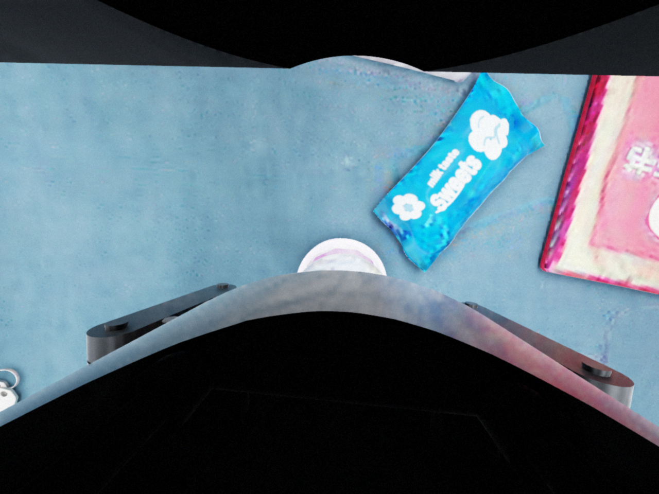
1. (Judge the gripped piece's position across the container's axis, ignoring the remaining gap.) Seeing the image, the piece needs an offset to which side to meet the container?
The right
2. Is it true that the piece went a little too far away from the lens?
Yes
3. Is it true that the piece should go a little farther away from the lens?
No
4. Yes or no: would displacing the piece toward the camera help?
Yes
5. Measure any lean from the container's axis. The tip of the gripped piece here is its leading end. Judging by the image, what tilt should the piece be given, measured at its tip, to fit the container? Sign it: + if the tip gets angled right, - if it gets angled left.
-5.7°
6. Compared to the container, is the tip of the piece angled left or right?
Right.
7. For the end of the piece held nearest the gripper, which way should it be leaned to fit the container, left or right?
right
